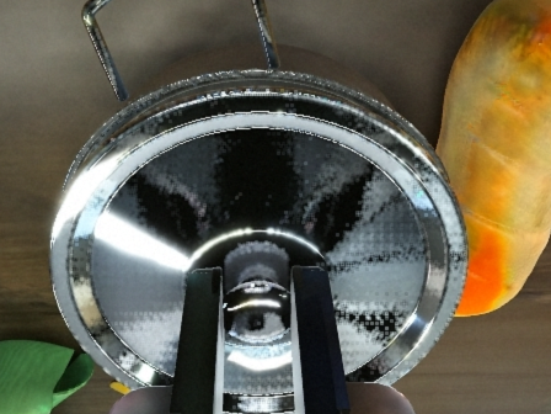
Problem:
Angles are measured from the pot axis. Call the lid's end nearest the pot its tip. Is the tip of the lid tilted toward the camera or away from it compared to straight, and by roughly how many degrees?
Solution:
Away from the camera, 8°

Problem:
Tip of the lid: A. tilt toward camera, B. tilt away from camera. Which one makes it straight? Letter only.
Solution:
A
